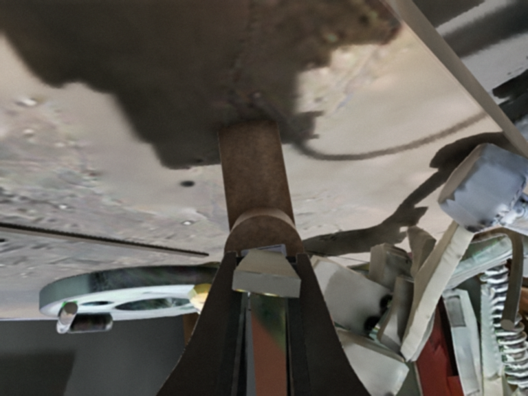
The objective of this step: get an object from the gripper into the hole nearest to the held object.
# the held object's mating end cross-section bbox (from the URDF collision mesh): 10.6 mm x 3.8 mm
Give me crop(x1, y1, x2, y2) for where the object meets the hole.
crop(210, 230, 310, 330)
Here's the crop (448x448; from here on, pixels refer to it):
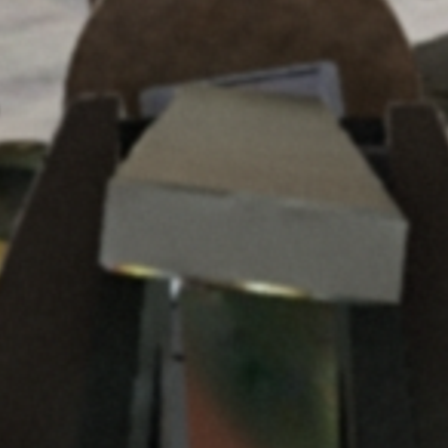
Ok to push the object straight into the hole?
Not yet. Tilt the object's tail end 6 degrees down in the image, pivoting on its leading end. Turn it 15 degrees counterclockwise, as seen from its tail end. Then slide it straight in.
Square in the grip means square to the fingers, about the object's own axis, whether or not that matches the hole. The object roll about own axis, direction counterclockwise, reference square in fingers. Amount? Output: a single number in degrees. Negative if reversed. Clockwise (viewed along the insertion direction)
-6
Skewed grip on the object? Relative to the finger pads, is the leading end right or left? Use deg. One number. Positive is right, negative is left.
-1
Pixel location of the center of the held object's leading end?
[249, 119]
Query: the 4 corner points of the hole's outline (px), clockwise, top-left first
[151, 93], [323, 67], [334, 136], [162, 162]
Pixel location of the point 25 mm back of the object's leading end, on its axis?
[250, 164]
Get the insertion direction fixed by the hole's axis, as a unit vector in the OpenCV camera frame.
[0.00, -0.07, 1.00]
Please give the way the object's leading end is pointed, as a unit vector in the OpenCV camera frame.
[0.00, 0.03, 1.00]
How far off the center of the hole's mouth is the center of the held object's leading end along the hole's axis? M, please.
Can't tell exactly from nearly end-on: roughly 0.0000 to 0.0160 m. A side view would settle it.
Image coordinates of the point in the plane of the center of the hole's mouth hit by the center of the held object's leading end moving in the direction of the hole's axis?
[249, 110]
